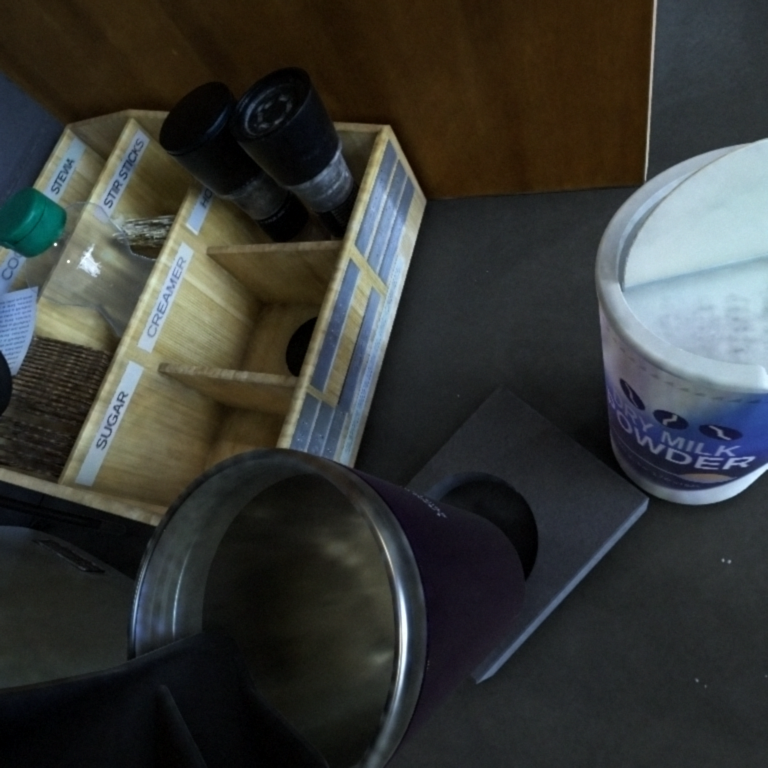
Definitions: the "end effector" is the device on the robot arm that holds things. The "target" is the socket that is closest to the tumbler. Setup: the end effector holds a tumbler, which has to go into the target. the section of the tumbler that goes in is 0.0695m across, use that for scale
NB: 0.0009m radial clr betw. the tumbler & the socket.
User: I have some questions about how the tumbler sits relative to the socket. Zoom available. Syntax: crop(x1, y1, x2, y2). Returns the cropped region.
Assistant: crop(220, 338, 650, 768)
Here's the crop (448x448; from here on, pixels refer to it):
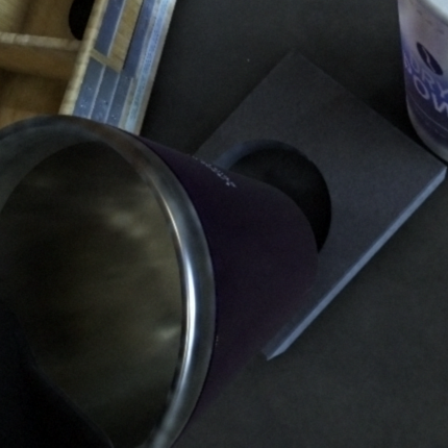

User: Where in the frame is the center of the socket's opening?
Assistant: (261, 206)

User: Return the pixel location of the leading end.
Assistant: (248, 251)

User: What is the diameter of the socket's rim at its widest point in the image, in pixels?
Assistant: 142

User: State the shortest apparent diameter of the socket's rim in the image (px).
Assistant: 133

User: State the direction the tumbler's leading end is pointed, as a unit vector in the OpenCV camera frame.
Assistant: [0.44, 0.27, 0.85]

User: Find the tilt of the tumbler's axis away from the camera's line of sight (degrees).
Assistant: 18.9

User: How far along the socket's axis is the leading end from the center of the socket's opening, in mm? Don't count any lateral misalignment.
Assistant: 15.7 mm

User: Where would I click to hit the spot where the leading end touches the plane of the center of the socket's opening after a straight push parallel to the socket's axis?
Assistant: (256, 252)

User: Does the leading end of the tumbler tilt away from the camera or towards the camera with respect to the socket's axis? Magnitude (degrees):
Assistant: 1.1° towards
